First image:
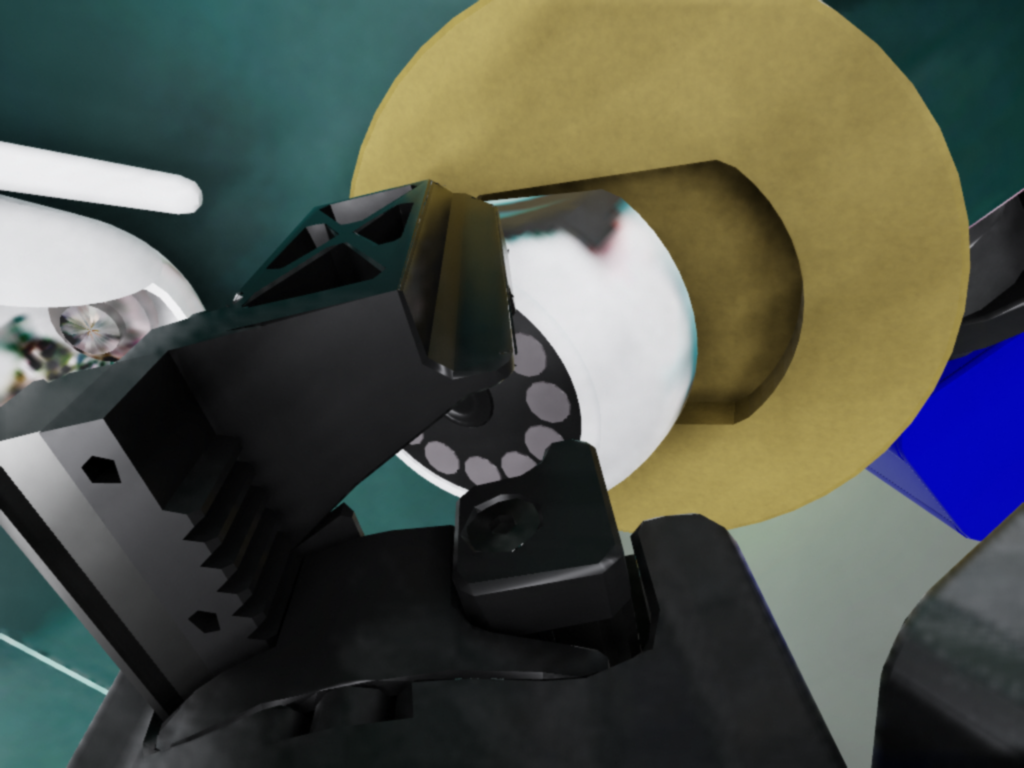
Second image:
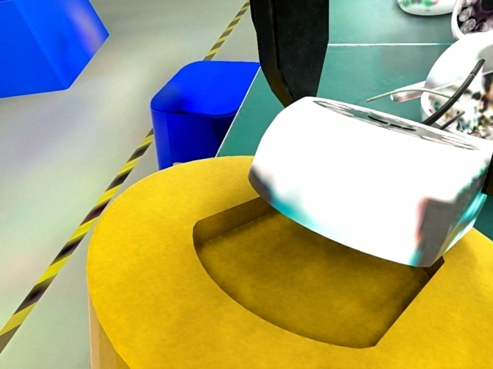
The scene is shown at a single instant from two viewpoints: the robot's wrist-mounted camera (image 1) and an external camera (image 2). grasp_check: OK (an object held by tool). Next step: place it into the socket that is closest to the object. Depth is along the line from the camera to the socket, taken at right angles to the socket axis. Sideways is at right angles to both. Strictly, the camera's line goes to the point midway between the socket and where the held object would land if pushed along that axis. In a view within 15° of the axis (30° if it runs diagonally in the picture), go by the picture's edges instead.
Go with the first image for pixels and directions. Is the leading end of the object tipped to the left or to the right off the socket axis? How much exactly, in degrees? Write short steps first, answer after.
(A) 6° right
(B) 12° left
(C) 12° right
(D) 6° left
Leading end at [521, 329]
10 mm back along its center line: [502, 349]
If it were straight, that would be at [507, 349]
The difference has a component of 4.9 px to the left
At about 4.48 px/mm, that's 4.9 / 4.48 = 1.1 mm
Its tail end leans asin(1.1 / 10) = 6° that way, so its leading end points to the right
Answer: A
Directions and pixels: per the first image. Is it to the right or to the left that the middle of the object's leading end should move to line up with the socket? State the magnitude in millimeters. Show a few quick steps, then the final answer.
Leading end at [521, 329], socket at [610, 313]
Gap along the axis ≈ 9.2 mm
Pushed straight in, it lands at [533, 312]
Its miss has a component of 67.1 px to the left
Scale that way ≈ 4.15 px/mm
Offset = 67.1 / 4.15 = 16.2 mm
Answer: right, 16.2 mm
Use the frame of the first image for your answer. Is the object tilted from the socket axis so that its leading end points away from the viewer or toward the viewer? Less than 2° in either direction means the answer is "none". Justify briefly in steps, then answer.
Leading end at [521, 329]
10 mm back along its center line: [502, 349]
If it were straight, that would be at [507, 349]
The difference has a component of 3.5 px away from the viewer
At about 3.67 px/mm, that's 3.5 / 3.67 = 1.0 mm
Its tail end leans asin(1.0 / 10) = 6° that way, so its leading end points toward the viewer
Answer: toward
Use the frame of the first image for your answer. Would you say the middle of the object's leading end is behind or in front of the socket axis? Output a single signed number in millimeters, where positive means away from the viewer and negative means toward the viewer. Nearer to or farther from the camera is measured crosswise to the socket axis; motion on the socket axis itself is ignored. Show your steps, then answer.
The first image: leading end at [521, 329], socket at [610, 313]
The second image: leading end at [361, 203], socket at [321, 241]
Let g be the gap along the axis, d the offset away from the first image's camera, and s the offset to the right in the first image
s ≈ -16.2 mm
In the first image it looks 11.7 mm out along the axis: 0.47 g + 0.88 d + 0.1 s = 11.7
In the second image it looks 16.7 mm out along the axis: 0.85 g + 0.47 d - 0.25 s = 16.7
Solving: g = 9.2 mm, d = 10.2 mm
Answer: 10.2
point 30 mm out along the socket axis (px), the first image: [580, 378]
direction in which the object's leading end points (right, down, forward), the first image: [0.45, -0.52, 0.72]
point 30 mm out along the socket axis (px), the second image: [345, 157]
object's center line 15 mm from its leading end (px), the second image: [376, 163]
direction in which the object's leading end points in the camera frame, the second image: [-0.24, 0.91, 0.33]
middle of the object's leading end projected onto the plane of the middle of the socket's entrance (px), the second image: [353, 225]
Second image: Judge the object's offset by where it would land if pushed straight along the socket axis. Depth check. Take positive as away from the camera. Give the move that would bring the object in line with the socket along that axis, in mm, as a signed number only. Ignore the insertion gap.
-17.1
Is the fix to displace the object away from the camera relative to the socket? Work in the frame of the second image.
No
